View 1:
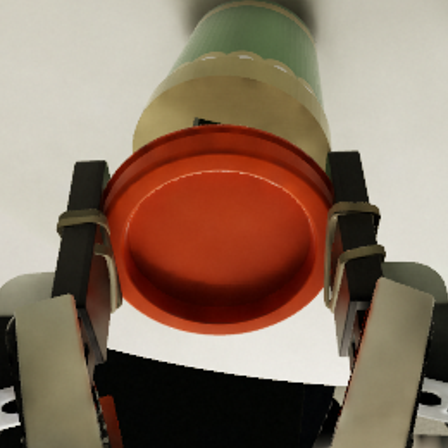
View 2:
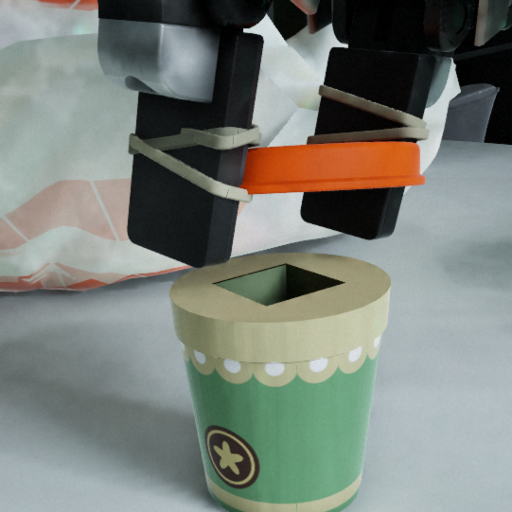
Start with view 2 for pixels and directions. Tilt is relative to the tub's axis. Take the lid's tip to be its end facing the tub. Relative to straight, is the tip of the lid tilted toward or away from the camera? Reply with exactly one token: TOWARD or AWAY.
TOWARD

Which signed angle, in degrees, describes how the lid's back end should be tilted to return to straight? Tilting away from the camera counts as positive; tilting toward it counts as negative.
-11°

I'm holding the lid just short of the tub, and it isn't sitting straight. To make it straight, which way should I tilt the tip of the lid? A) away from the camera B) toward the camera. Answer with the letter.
A

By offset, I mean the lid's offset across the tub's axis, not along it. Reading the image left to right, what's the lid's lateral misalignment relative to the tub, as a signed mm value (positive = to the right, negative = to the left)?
+2 mm

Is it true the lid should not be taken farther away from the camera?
No
